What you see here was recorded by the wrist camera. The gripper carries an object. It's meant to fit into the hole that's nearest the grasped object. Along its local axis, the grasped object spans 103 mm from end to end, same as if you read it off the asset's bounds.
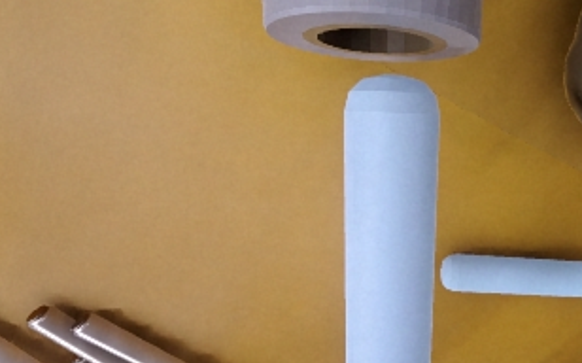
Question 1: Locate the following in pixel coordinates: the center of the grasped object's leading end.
(393, 75)
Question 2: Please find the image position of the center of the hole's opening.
(376, 42)
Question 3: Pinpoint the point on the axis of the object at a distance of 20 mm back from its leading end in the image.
(391, 214)
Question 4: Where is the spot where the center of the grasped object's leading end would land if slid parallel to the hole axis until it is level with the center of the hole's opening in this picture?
(393, 42)
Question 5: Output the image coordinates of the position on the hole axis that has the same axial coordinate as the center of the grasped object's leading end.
(376, 75)
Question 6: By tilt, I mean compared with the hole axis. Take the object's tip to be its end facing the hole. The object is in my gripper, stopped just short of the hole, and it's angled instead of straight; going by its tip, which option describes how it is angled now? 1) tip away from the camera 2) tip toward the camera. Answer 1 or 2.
2
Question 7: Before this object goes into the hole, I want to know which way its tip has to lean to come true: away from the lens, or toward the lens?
Away from the lens
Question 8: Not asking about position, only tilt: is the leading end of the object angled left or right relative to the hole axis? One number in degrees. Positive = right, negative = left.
0
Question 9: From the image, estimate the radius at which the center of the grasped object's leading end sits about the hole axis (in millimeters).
2.5
